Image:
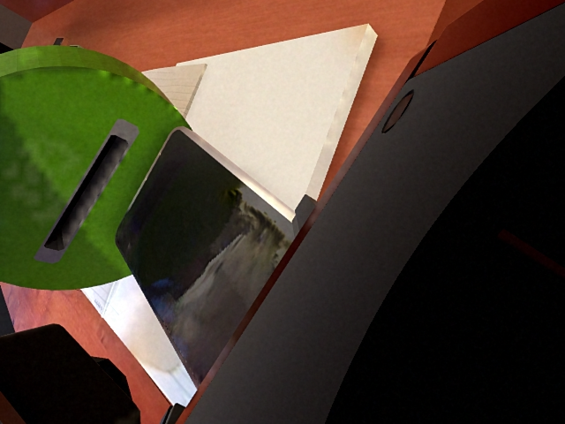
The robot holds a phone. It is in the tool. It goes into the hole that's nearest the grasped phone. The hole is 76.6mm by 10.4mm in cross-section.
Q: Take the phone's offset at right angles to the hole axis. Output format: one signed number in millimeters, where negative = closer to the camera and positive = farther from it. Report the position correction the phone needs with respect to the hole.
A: 1.0

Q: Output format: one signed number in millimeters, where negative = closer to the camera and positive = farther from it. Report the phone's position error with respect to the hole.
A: -1.0

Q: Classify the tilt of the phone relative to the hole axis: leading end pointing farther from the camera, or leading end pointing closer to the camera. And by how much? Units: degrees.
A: farther, 1°

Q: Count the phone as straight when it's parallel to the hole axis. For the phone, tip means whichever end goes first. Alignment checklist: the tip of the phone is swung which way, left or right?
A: left

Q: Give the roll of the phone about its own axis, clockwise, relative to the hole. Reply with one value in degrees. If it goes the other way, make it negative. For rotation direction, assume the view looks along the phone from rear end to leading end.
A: -1

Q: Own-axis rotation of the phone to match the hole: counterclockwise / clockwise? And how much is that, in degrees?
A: clockwise, 1°

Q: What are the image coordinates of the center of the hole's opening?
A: (85, 195)

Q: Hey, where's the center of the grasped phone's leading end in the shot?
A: (149, 183)

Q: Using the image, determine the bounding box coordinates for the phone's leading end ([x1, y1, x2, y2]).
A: [113, 126, 186, 235]

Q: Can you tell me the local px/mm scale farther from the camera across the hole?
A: 1.6

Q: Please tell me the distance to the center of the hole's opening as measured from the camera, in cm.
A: 23.5 cm

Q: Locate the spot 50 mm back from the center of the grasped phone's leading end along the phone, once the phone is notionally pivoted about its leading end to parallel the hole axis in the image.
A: (175, 235)

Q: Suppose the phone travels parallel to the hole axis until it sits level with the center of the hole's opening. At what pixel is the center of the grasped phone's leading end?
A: (146, 176)
